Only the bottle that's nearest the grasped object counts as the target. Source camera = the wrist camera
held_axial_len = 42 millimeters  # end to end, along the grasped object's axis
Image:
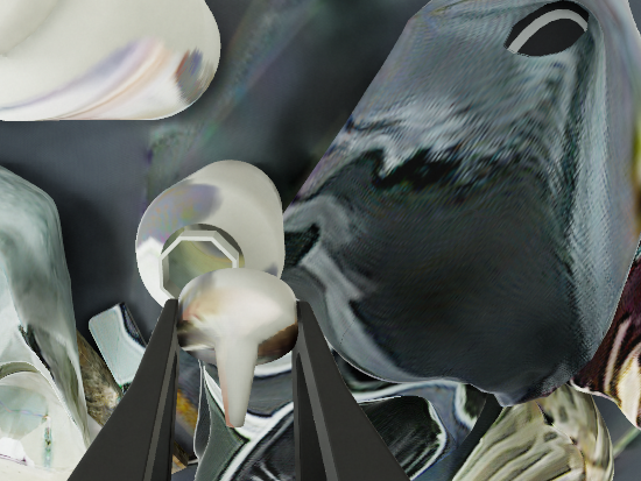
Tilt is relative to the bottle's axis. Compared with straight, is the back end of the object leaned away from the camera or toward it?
Away from the camera
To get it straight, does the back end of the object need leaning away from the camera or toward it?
Toward the camera
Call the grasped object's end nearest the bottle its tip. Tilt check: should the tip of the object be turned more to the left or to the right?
right
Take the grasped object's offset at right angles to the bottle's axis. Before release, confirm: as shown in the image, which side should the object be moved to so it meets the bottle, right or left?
Left
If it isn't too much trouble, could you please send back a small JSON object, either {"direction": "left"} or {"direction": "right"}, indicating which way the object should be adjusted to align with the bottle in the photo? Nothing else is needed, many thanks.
{"direction": "left"}
